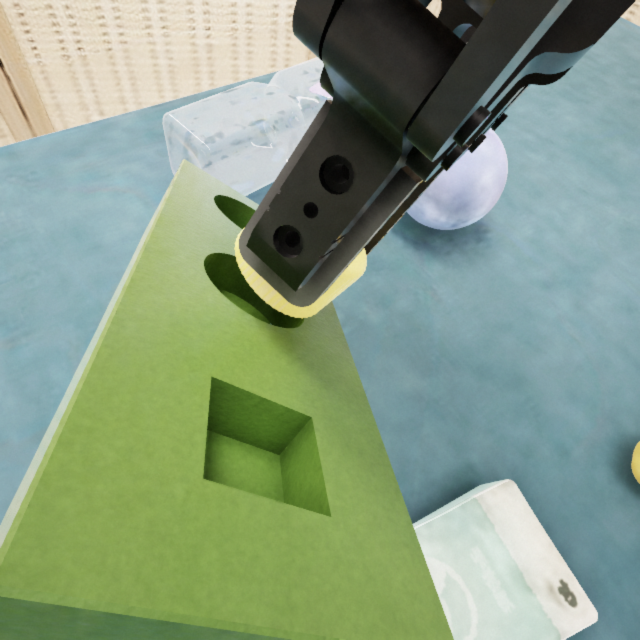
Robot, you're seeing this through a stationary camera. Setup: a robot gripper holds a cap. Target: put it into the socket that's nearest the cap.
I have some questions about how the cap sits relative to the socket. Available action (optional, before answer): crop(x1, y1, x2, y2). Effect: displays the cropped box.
crop(190, 160, 410, 380)
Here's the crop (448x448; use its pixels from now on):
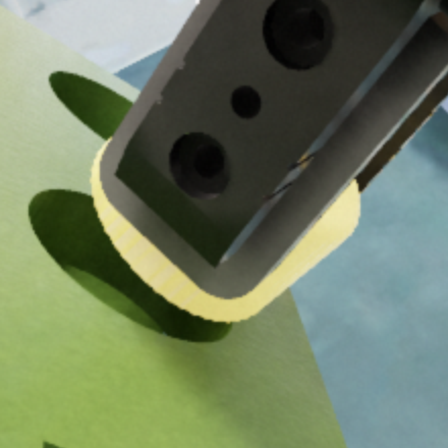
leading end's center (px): (183, 228)
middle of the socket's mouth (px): (135, 262)
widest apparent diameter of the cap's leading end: 226 px
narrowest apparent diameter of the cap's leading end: 122 px
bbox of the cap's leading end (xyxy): [89, 138, 267, 324]
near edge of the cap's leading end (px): (141, 281)
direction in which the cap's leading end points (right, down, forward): [-0.66, 0.51, 0.54]
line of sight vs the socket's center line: 67°
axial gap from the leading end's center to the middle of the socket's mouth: 0.0062 m
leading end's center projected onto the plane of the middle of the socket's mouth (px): (159, 263)
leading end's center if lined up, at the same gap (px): (160, 226)

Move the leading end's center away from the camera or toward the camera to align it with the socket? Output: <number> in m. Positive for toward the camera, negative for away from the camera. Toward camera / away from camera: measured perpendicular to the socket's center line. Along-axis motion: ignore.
0.0045

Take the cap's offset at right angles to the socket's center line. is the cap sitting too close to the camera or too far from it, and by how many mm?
too far from the camera, 4.5 mm

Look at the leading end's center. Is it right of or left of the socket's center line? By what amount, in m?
right, 0.0027 m

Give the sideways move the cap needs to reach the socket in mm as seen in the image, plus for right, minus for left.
-2.7 mm

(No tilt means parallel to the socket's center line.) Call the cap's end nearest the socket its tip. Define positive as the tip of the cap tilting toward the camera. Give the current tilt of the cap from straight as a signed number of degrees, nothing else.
-14

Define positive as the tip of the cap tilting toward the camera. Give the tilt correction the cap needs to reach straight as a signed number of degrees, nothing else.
14

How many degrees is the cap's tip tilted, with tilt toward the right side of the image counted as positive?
-10°
